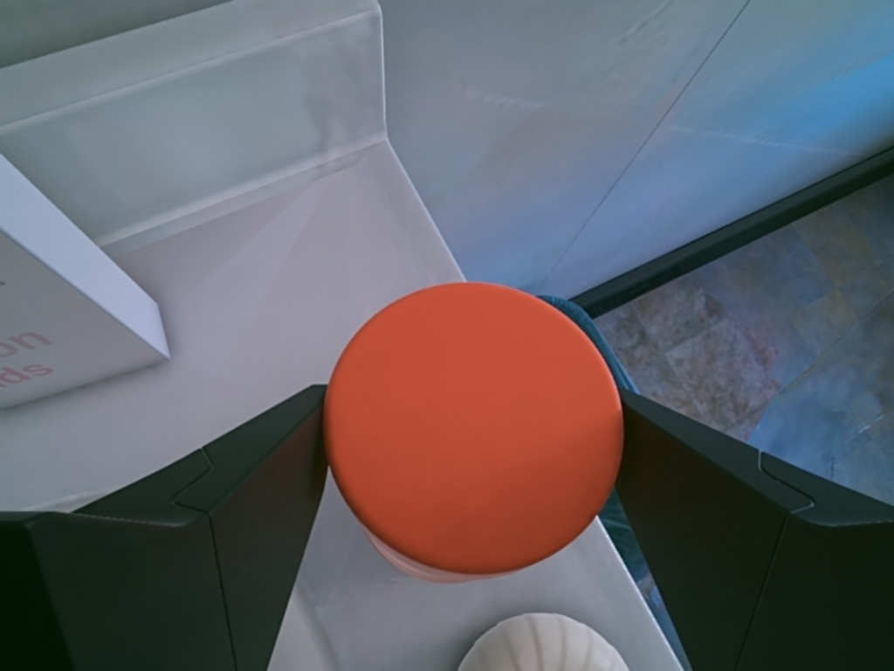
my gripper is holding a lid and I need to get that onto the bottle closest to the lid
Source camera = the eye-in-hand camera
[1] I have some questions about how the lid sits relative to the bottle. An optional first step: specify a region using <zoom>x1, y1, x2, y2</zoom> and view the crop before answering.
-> <zoom>270, 190, 750, 670</zoom>
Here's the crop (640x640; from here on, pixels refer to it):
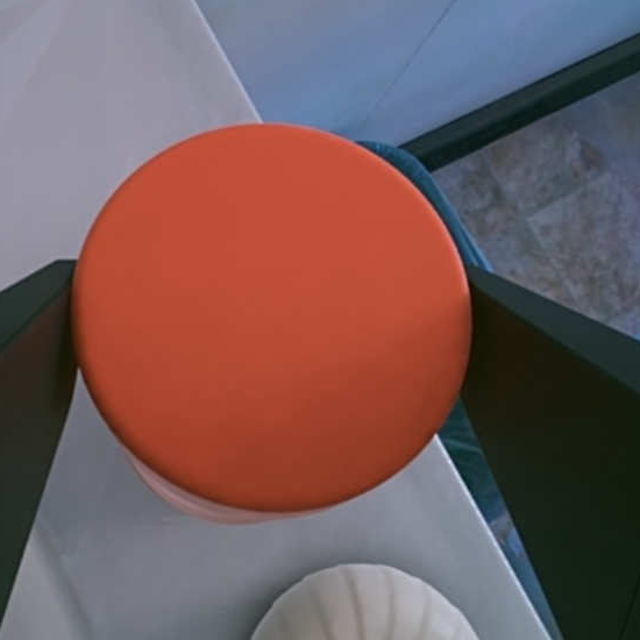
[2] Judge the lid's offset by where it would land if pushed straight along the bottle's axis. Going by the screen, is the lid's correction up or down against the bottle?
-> The correction is down on the screen.
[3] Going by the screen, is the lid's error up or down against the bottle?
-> The error is up on the screen.
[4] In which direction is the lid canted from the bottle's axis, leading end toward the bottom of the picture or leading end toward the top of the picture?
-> down
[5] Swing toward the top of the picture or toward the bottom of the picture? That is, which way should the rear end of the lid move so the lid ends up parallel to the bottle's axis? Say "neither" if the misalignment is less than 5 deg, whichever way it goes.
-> down
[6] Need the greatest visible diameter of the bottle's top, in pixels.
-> 256 px
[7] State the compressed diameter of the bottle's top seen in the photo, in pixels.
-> 241 px
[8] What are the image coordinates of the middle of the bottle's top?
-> (240, 391)
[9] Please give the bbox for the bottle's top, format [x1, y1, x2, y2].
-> [115, 270, 359, 525]
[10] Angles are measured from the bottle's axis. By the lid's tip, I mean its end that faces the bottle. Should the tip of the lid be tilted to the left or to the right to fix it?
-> The tip should be tilted to the left.
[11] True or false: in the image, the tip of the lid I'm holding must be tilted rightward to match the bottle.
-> False
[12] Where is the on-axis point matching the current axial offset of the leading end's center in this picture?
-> (262, 388)
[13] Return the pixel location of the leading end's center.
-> (263, 326)
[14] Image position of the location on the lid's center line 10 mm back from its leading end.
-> (268, 308)
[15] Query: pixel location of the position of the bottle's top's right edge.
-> (360, 391)
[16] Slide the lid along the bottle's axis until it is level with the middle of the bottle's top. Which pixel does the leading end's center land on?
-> (241, 342)
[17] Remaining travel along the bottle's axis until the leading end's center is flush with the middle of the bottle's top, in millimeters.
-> Can't tell exactly from nearly end-on: about 29 to 45 mm. A side view would help.
